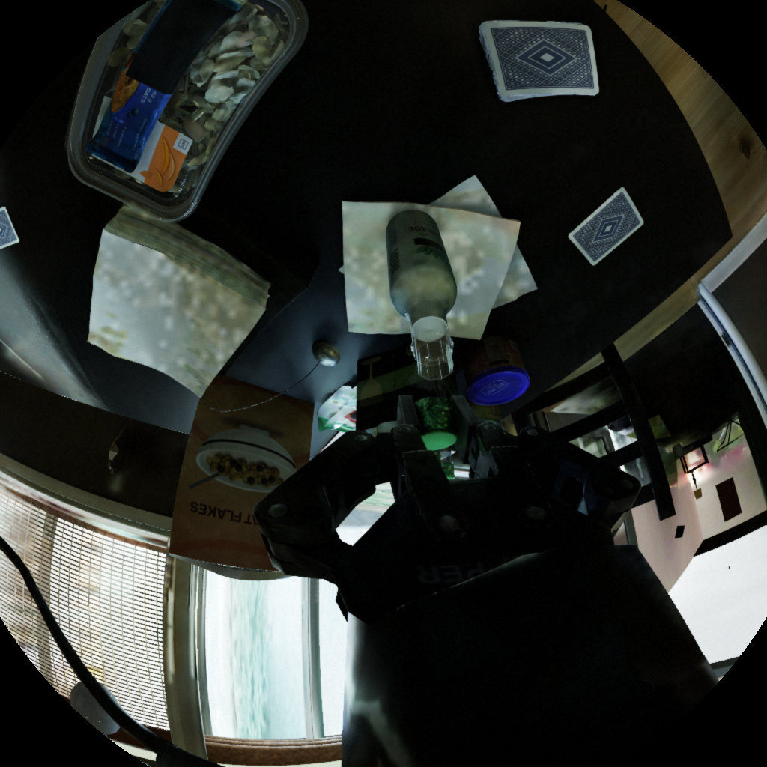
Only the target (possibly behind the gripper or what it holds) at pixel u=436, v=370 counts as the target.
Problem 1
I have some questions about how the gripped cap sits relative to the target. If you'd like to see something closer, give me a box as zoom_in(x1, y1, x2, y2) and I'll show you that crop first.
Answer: zoom_in(350, 330, 500, 480)
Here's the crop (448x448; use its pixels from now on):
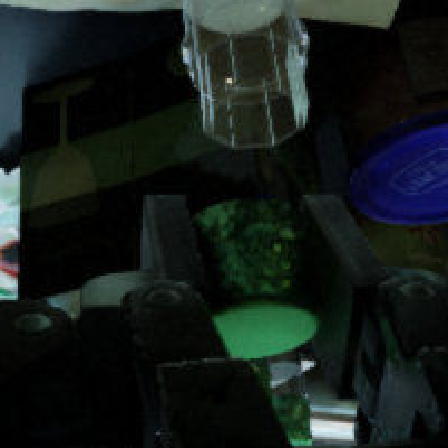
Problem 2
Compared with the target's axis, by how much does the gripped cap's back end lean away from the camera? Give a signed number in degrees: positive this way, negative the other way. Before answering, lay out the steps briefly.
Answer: If it were straight, the gripped cap would be seen about 62° from end-on
It's seen about 60° from end-on
Its back end leans 62 - 60 = 2° closer to the camera, so its leading end points farther from the camera
Answer: -2
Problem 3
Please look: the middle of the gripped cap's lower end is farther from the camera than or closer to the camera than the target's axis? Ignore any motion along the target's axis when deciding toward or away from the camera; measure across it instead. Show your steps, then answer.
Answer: Leading end at (242, 235), target at (257, 119)
Gap along the axis ≈ 20.8 mm
Pushed straight on, it lands at (231, 141)
Its miss has a component of 18.6 px farther from the camera
Scale that way ≈ 2.98 px/mm
Offset = 18.6 / 2.98 = 6.2 mm
Answer: Farther
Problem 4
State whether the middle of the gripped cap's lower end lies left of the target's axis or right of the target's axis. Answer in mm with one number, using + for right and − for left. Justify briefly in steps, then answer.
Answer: Leading end at (242, 235), target at (257, 119)
Gap along the axis ≈ 20.8 mm
Pushed straight on, it lands at (231, 141)
Its miss has a component of 28.4 px left
Scale that way ≈ 5.2 px/mm
Offset = 28.4 / 5.2 = 5.5 mm
Answer: -5.5
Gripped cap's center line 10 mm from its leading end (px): (248, 283)
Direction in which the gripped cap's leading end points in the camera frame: [-0.04, -0.81, 0.58]
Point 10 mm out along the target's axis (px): (263, 163)
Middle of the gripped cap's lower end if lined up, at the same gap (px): (270, 214)
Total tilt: 3 degrees
